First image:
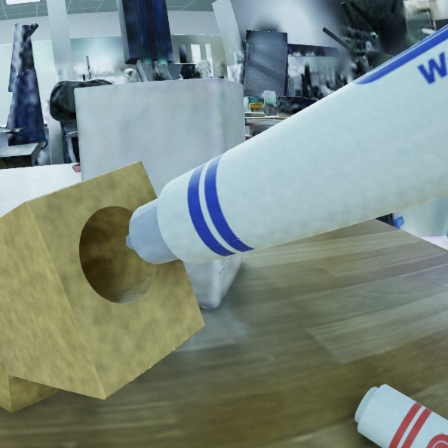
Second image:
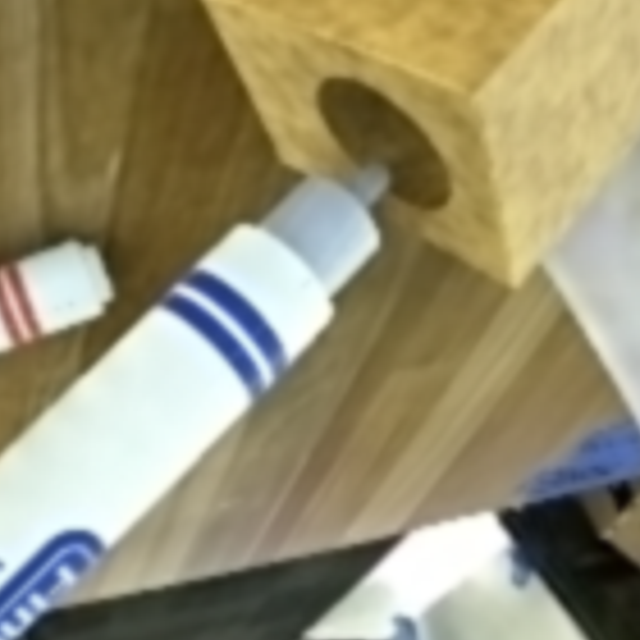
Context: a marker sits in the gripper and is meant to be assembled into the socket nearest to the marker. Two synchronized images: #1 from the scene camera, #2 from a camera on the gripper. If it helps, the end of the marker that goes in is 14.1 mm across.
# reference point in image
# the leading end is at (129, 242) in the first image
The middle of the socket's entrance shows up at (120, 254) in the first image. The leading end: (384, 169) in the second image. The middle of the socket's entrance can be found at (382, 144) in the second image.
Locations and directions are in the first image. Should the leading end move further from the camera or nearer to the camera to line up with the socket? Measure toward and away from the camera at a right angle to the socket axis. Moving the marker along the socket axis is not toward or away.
nearer
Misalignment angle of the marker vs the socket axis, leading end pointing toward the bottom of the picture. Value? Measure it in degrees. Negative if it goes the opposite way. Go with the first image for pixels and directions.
1.4
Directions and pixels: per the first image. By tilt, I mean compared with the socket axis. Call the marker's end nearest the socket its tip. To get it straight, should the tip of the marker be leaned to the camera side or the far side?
Lean it 3.3° to the camera side.
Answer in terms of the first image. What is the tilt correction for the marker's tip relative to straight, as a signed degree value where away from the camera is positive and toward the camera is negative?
-3.3°
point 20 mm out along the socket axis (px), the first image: (194, 233)
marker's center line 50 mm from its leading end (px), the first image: (369, 147)
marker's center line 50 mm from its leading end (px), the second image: (70, 487)
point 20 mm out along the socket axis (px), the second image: (268, 264)
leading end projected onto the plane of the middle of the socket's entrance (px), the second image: (395, 157)
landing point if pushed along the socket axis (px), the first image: (122, 244)
